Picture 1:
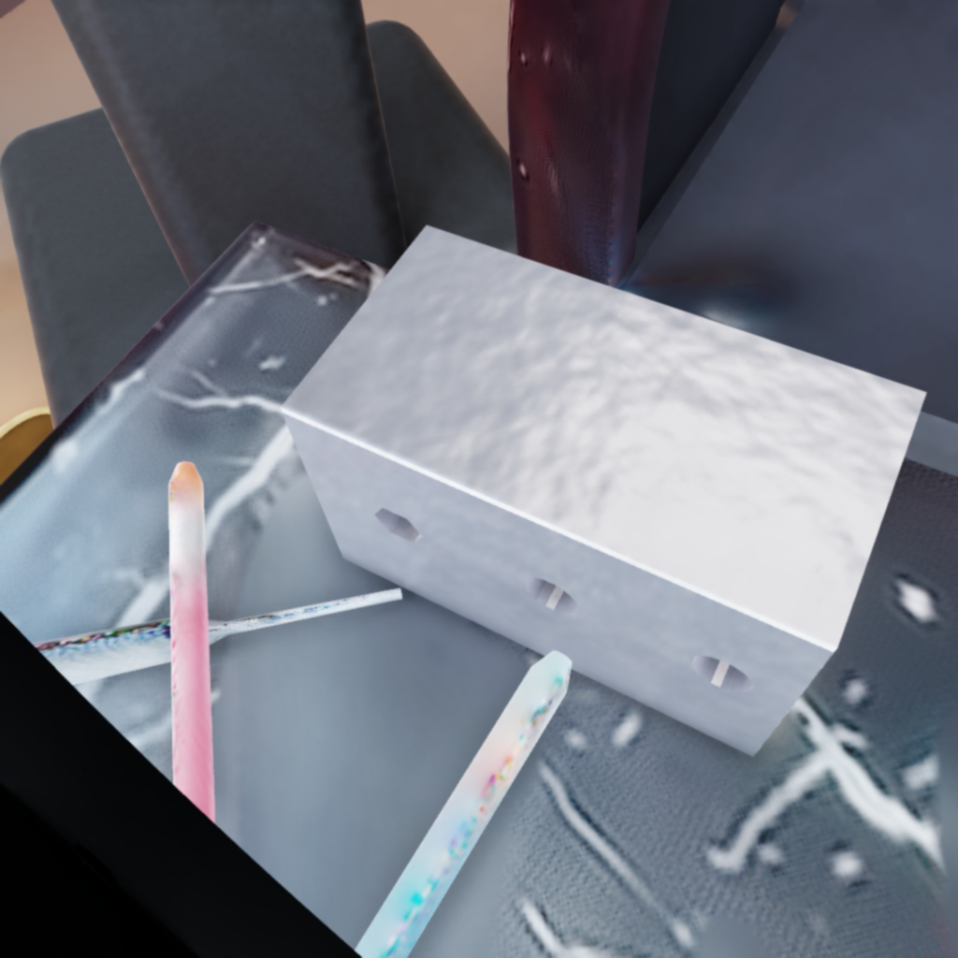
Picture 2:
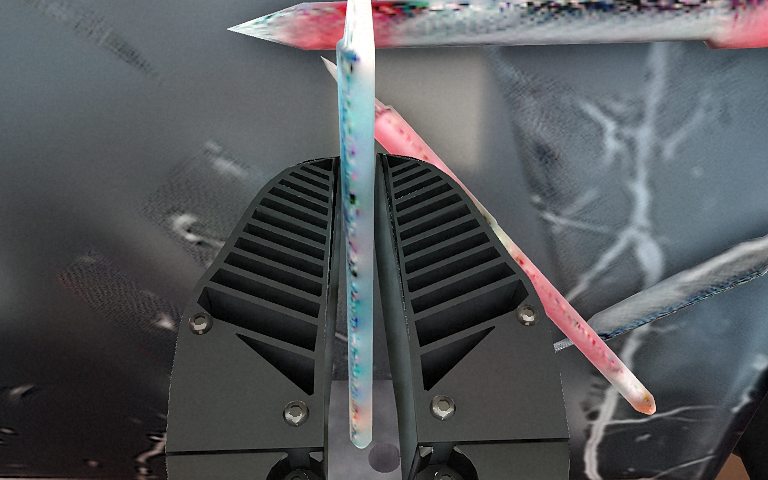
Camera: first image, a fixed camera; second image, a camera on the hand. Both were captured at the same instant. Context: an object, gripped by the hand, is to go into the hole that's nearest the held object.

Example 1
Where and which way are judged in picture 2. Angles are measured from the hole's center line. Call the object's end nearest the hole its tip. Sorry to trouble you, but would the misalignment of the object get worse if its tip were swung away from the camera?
Yes
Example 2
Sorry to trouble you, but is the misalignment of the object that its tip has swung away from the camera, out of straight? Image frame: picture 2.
Yes
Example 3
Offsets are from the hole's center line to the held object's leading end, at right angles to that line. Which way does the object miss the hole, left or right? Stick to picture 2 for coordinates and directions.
left
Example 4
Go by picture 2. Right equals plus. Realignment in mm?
7.1 mm
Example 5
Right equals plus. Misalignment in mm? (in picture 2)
-7.1 mm
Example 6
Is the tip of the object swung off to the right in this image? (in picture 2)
No.
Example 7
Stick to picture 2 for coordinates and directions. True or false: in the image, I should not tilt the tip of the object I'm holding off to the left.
True
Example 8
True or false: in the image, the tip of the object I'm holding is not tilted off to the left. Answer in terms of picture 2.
False
